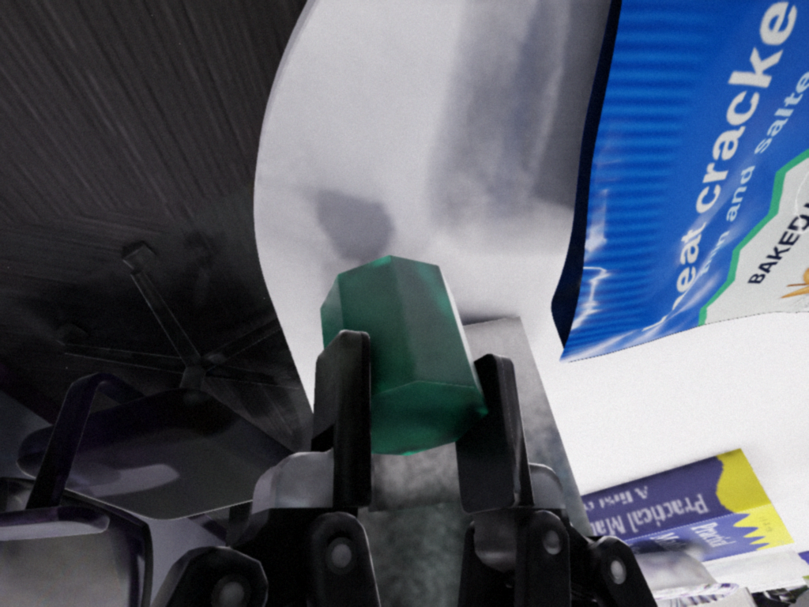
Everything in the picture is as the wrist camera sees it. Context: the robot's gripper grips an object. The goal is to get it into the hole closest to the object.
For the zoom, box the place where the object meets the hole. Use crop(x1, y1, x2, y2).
crop(270, 237, 640, 607)
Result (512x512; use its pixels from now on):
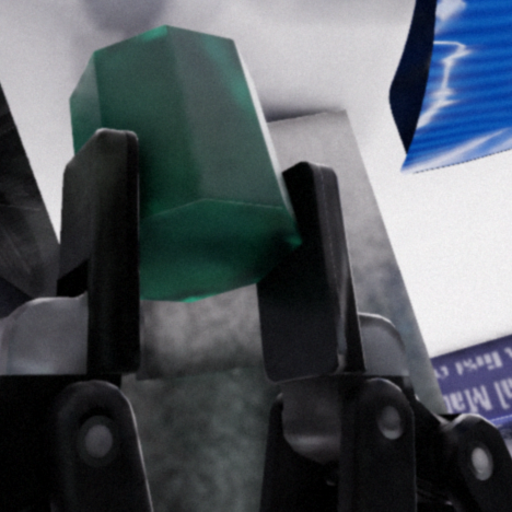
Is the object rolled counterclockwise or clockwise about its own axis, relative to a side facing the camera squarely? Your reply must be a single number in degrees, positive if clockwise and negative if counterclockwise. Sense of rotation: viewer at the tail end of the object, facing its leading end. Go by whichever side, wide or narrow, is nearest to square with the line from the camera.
21
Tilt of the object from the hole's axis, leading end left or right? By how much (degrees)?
12° right
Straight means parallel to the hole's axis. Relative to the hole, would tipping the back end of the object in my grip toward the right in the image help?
Yes
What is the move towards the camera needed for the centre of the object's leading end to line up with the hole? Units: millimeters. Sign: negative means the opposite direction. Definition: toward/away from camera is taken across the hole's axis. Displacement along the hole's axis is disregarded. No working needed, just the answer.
2.3
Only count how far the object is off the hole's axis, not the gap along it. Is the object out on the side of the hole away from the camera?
Yes
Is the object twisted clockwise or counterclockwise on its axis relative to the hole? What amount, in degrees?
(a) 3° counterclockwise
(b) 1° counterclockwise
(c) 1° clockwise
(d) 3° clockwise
a
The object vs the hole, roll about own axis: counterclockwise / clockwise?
Counterclockwise
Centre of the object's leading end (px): (207, 206)
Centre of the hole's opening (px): (206, 283)
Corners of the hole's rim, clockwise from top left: (123, 220), (267, 195), (303, 356), (135, 385)
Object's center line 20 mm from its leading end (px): (176, 164)
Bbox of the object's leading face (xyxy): [154, 120, 270, 306]
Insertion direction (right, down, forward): [0.13, 0.60, 0.79]
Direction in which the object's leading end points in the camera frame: [0.33, 0.55, 0.77]
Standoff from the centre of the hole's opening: 35.1 mm
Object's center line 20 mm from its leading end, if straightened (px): (196, 158)
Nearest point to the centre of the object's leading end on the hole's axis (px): (188, 221)
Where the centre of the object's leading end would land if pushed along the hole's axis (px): (221, 270)
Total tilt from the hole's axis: 12°
